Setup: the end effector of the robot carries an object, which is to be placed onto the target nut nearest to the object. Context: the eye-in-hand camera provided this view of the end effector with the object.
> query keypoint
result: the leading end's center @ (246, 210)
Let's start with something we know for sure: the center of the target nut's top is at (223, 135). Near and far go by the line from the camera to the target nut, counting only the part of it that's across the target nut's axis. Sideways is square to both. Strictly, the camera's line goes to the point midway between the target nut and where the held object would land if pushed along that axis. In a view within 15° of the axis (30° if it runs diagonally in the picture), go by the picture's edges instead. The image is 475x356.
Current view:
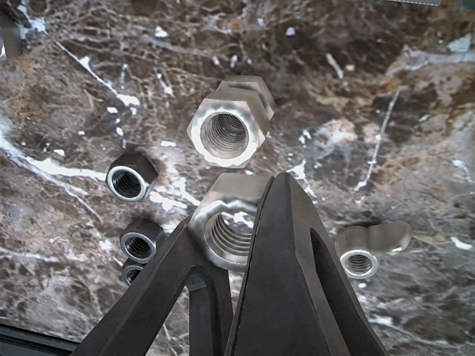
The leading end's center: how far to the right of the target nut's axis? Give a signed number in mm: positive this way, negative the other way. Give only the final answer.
16.1

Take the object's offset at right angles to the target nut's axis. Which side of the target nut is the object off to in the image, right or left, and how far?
Right, 16.1 mm

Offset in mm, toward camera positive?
-6.3 mm

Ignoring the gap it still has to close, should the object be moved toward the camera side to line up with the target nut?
Yes
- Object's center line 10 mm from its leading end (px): (238, 231)
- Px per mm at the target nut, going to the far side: 2.7
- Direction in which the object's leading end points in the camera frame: [0.22, -0.46, 0.86]
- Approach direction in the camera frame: [0.21, -0.47, 0.86]
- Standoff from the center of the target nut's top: 24.0 mm
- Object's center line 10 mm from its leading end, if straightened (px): (238, 231)
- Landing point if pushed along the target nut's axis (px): (259, 172)
